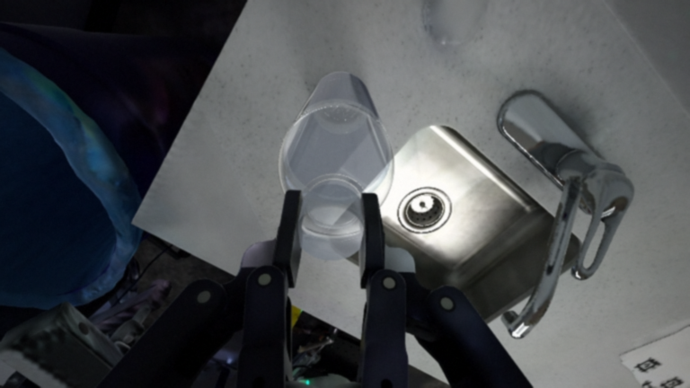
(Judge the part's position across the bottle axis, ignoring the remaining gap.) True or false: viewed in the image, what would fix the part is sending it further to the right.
True
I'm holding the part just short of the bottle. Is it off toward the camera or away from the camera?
It's off away from the camera.
